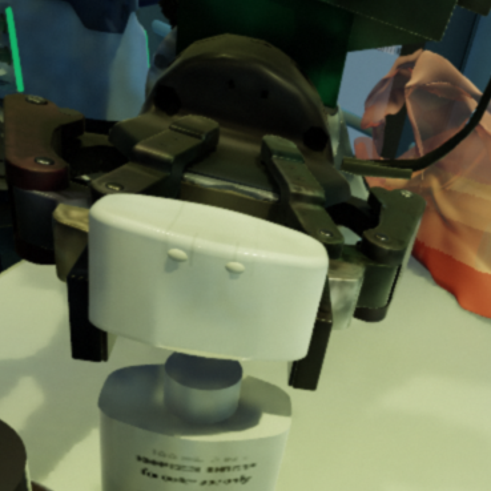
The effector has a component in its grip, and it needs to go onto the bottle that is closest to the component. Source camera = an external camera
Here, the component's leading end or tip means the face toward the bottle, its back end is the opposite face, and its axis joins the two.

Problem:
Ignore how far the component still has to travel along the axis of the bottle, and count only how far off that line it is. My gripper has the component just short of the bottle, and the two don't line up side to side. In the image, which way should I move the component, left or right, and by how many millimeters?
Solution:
Right, 0.6 mm

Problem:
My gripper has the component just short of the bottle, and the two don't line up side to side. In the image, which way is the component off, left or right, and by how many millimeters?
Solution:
Left, 0.6 mm

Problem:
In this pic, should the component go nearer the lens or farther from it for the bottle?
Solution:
Farther

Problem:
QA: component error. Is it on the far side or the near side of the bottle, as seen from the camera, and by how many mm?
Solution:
Near side, 2.6 mm

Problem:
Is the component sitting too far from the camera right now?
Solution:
No

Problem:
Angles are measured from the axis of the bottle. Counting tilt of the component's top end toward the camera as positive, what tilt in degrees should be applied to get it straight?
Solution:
8°
